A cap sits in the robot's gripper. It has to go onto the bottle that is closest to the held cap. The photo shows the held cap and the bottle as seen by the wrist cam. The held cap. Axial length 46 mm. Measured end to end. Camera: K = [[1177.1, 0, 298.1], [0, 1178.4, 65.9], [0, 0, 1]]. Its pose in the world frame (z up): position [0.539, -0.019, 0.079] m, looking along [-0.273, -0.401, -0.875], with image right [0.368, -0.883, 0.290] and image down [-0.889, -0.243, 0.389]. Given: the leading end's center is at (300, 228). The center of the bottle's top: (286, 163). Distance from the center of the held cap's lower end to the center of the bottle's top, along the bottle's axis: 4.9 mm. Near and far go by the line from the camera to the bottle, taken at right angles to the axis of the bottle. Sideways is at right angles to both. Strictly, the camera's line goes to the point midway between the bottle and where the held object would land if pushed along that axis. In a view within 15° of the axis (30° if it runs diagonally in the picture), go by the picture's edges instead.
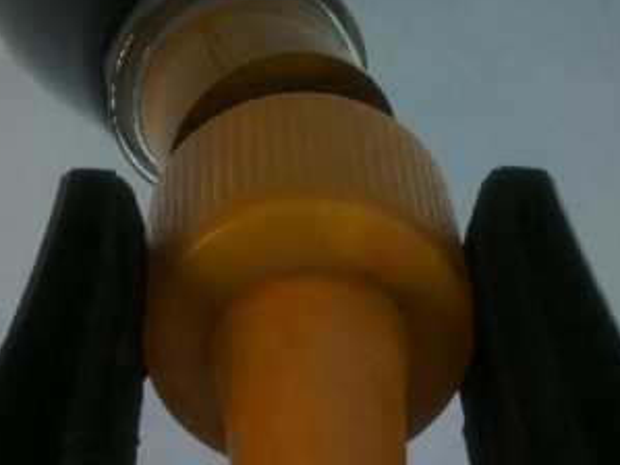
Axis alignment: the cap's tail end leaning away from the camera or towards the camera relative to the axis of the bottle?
Towards
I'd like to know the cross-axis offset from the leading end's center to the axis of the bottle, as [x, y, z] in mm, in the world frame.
[4.7, 2.0, 0.0]
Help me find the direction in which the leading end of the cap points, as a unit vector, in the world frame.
[0.08, -0.24, -0.97]
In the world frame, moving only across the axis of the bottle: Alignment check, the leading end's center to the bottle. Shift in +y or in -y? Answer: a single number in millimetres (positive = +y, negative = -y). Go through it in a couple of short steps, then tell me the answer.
Move right ≈ 2.2 mm, along [0.75, -0.66, 0.00]
Move away from the camera ≈ -4.6 mm, along [-0.66, -0.75, 0.00]
y: 2.2 × -0.66 + -4.6 × -0.75 = 2.0 mm
Answer: 2.0
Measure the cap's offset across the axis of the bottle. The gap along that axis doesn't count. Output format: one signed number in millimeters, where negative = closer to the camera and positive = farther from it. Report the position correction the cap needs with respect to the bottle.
-4.6
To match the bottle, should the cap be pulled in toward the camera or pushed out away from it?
Pulled in
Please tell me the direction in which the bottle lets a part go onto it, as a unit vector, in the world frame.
[0.00, 0.00, -1.00]
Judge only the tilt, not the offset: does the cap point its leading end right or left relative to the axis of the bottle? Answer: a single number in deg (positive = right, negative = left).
13
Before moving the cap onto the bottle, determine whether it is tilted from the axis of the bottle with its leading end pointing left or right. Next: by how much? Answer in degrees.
Right, 13 deg
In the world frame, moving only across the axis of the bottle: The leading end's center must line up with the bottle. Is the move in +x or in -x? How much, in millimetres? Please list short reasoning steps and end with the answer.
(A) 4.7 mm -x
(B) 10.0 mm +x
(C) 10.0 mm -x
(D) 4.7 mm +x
Move right ≈ 2.2 mm, along [0.75, -0.66, 0.00]
Move away from the camera ≈ -4.6 mm, along [-0.66, -0.75, 0.00]
x: 2.2 × 0.75 + -4.6 × -0.66 = 4.7 mm
Answer: D
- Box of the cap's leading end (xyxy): [147, 90, 452, 354]
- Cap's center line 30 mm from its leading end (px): (315, 423)
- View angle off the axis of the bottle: 33 deg
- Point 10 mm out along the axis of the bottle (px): (314, 210)
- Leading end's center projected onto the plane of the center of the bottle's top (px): (287, 205)
